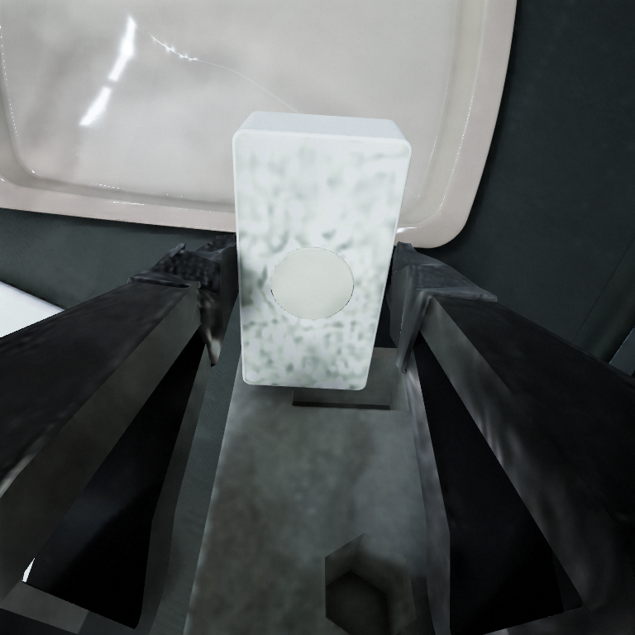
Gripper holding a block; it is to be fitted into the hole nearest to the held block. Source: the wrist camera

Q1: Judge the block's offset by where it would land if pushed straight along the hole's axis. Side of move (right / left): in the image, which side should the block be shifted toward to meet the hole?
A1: Right
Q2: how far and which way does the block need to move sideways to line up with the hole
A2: 15.3 mm right
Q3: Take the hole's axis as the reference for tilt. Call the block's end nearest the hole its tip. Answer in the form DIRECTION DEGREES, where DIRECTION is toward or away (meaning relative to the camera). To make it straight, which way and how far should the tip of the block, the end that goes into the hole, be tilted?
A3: away 4
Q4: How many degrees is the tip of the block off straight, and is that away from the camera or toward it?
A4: 4°, toward the camera
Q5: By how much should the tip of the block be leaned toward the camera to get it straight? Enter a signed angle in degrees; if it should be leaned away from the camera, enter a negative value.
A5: -4°
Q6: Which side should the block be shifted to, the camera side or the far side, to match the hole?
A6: The camera side, 1.8 mm.
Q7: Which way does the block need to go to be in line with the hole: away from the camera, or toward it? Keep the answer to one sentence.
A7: It needs to go toward the camera.
